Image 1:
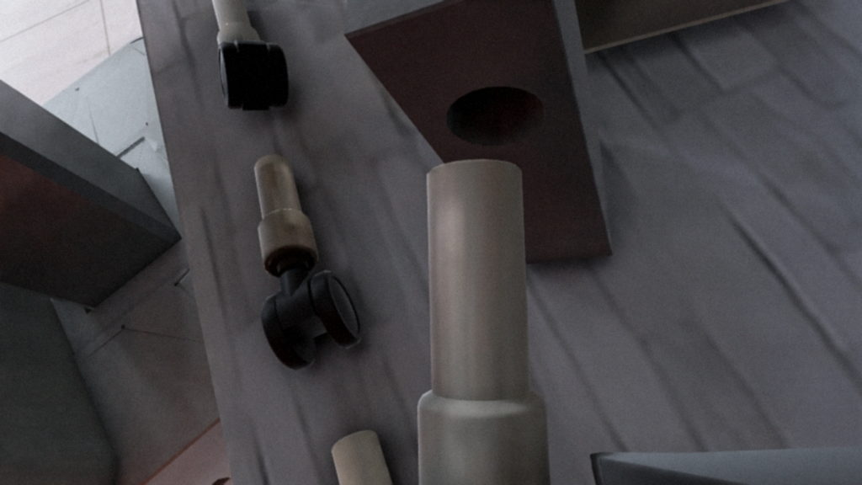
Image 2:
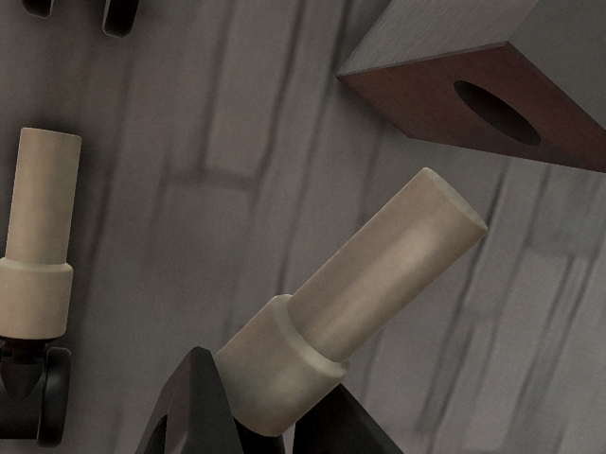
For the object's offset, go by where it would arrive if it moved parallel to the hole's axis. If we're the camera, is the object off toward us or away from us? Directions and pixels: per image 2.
toward us
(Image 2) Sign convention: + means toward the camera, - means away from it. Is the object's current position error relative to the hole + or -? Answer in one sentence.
The error is +.
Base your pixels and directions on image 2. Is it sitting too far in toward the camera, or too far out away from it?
Too far in toward the camera
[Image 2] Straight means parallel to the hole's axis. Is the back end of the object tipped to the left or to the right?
left
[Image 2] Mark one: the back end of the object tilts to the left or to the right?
left
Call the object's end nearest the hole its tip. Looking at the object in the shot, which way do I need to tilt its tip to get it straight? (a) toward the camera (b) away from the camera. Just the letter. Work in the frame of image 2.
b
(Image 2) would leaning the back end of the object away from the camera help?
no
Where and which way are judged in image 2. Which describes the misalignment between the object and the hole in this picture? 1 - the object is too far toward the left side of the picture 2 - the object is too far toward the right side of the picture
2
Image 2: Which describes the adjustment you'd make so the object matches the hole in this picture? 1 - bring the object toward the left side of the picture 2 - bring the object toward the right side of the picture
1
